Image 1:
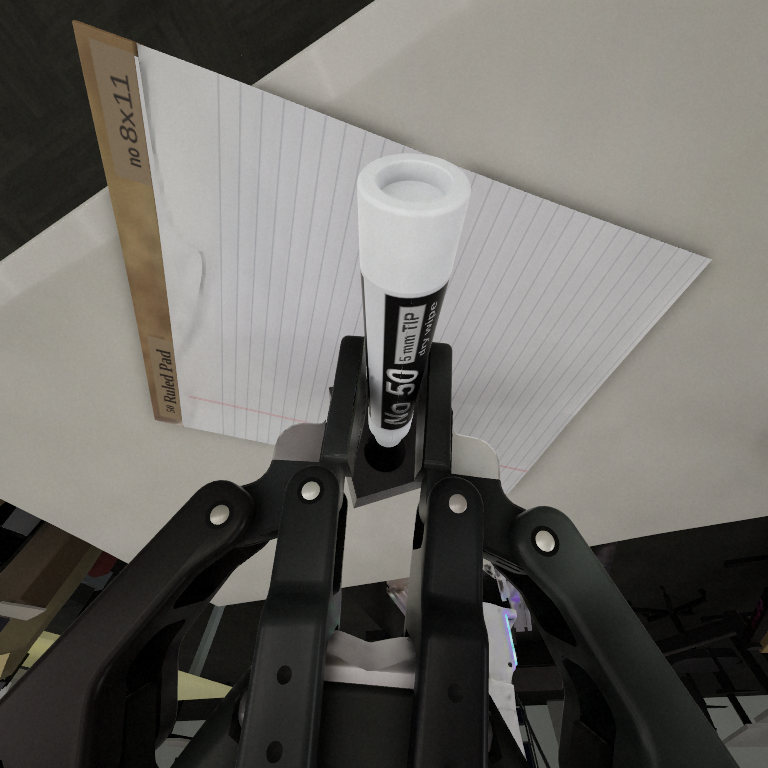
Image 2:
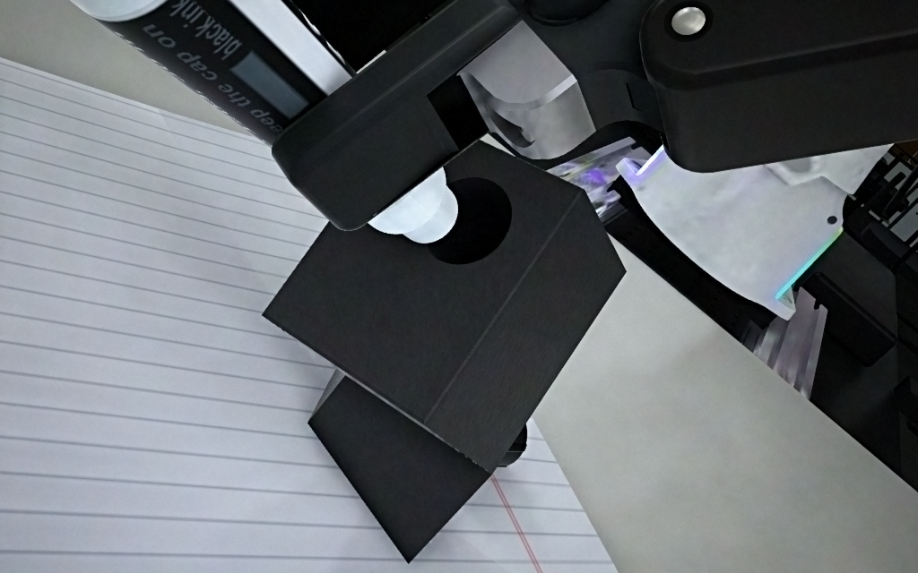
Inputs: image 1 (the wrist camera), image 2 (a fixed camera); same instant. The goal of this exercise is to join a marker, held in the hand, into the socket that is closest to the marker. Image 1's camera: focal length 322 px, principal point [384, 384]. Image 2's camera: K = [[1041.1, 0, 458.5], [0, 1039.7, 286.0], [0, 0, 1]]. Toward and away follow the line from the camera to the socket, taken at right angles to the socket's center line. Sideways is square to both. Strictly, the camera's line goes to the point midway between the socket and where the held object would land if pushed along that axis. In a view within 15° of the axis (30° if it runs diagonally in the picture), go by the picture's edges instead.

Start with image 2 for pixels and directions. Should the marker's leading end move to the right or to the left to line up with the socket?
right

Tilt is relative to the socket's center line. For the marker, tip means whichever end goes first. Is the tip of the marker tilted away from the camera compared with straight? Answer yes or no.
yes

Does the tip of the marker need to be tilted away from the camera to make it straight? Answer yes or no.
no

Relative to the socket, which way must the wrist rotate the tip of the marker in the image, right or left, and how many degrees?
Left, 4 degrees

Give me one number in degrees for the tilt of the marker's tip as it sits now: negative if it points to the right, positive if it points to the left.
-4°

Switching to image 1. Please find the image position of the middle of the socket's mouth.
[385, 450]

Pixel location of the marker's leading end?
[388, 434]

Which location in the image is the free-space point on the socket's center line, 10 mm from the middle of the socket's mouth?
[387, 444]

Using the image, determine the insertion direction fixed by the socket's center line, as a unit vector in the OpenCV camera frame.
[-0.12, 0.45, 0.89]

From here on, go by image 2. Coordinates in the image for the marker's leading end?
[428, 213]

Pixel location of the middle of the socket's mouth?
[465, 220]

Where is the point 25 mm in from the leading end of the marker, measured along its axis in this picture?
[372, 162]

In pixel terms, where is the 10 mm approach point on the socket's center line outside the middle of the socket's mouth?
[447, 197]

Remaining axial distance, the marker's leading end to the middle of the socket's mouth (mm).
10 mm

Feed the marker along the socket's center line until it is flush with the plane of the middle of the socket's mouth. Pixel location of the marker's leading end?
[446, 235]

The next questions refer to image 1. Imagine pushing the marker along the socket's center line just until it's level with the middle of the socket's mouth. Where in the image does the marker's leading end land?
[385, 440]
